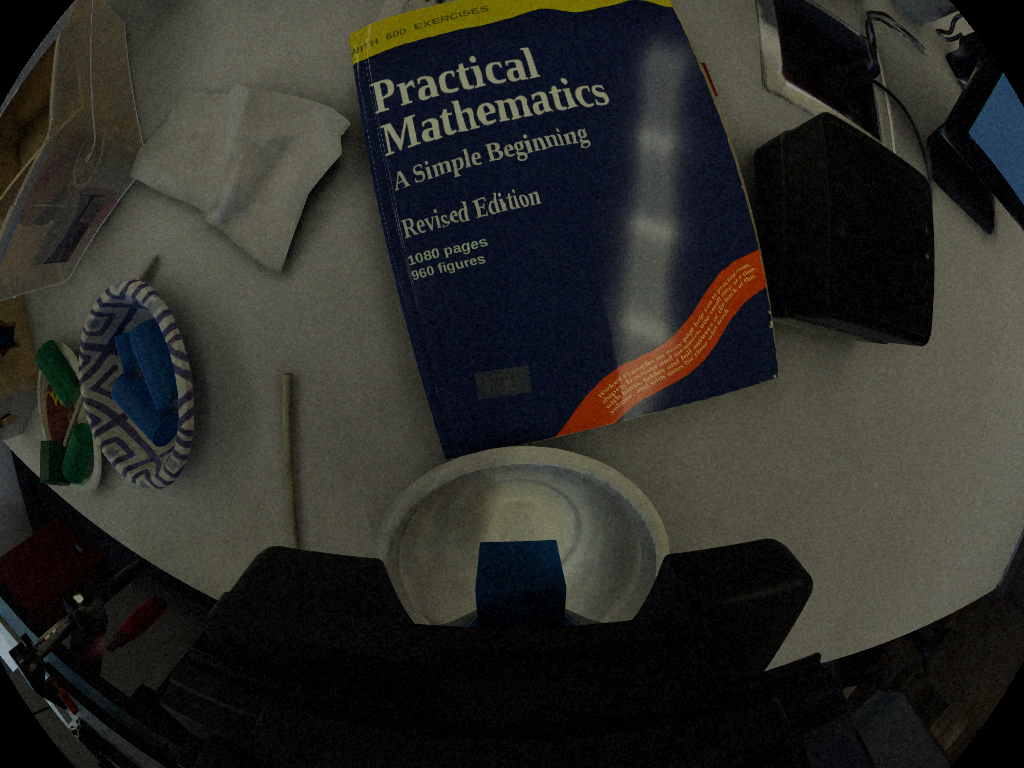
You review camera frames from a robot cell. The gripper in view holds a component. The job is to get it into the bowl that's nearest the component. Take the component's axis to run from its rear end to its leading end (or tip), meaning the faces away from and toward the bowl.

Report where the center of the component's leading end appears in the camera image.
(519, 598)
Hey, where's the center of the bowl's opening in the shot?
(522, 586)
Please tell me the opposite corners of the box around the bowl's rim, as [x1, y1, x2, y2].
[386, 465, 654, 669]
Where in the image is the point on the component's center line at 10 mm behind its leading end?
(520, 613)
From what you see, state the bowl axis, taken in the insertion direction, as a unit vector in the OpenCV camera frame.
[-0.02, -0.17, 0.98]
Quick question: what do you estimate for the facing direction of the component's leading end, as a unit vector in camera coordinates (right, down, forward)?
[-0.02, -0.19, 0.98]
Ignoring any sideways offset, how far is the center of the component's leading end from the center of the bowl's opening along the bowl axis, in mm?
31 mm
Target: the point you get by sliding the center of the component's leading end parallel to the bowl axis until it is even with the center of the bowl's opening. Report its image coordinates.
(517, 557)
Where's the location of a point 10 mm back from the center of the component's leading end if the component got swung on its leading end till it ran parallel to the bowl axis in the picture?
(520, 613)
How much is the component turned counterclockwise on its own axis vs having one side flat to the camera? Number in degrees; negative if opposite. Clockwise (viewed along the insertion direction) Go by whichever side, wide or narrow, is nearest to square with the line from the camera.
-1
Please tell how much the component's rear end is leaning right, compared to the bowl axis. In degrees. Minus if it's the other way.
0
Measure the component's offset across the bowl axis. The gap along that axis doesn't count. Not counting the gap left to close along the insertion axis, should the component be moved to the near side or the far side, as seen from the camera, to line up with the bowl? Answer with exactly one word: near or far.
far
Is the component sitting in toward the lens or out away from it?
in
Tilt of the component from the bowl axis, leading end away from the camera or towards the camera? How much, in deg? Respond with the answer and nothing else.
1° towards
